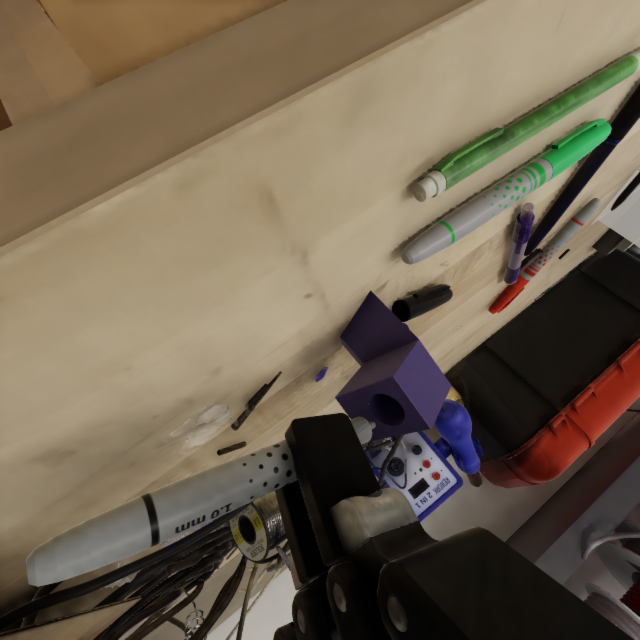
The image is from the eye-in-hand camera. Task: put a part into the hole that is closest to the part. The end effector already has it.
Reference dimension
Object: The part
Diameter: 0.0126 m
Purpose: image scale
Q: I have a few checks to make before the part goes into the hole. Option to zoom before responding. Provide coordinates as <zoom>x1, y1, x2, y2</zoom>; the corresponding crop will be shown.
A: <zoom>340, 370, 440, 470</zoom>
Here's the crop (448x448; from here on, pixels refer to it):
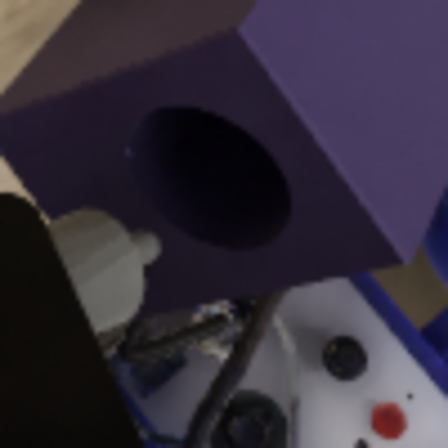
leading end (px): [154, 242]
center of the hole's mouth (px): [207, 178]
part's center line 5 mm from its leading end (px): [114, 259]
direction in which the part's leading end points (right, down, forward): [0.77, -0.09, 0.64]
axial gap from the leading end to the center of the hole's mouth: 9 mm
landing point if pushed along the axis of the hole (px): [195, 179]
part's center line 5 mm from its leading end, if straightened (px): [128, 281]

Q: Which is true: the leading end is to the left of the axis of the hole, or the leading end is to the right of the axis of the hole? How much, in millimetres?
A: 1 mm left

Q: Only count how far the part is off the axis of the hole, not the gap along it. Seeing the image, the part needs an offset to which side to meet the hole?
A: The right

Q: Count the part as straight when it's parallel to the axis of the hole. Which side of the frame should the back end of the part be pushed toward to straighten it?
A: Right

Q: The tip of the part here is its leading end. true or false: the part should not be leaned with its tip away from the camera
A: true

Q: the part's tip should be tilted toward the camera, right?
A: yes
